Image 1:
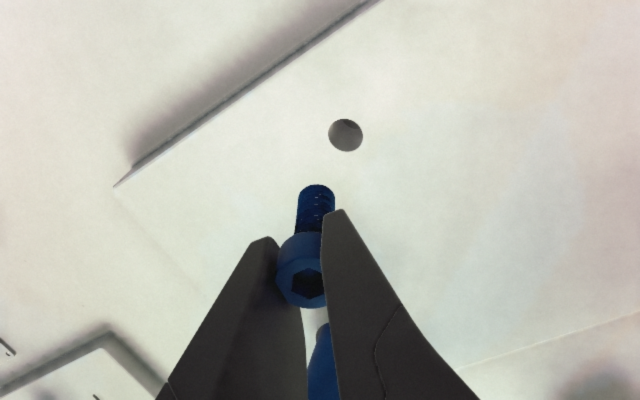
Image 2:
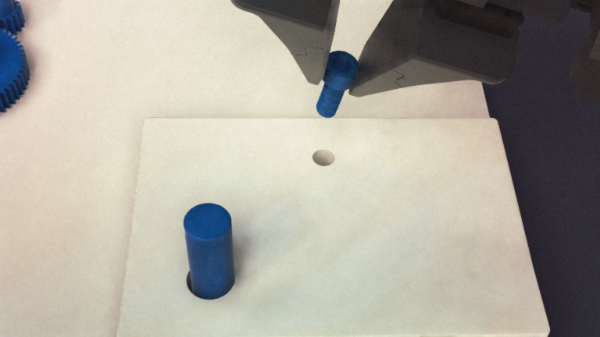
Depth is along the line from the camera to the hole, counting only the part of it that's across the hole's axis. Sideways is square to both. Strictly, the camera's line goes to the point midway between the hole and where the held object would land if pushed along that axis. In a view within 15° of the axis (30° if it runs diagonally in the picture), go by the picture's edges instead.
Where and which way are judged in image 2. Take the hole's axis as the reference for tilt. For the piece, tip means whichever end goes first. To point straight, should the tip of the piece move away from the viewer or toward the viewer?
toward

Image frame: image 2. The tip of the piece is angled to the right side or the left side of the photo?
It is angled to the left side.

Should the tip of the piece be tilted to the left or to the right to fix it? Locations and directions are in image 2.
The tip should be tilted to the right.

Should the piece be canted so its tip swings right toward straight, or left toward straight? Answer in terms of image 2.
Right

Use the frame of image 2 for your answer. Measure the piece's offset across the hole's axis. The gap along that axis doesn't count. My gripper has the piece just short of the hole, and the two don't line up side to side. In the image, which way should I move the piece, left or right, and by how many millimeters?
Right, 0.8 mm

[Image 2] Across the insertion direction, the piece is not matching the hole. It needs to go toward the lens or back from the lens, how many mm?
Back from the lens, 1.3 mm.

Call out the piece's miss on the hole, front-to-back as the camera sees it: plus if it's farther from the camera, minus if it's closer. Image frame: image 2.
-1.3 mm
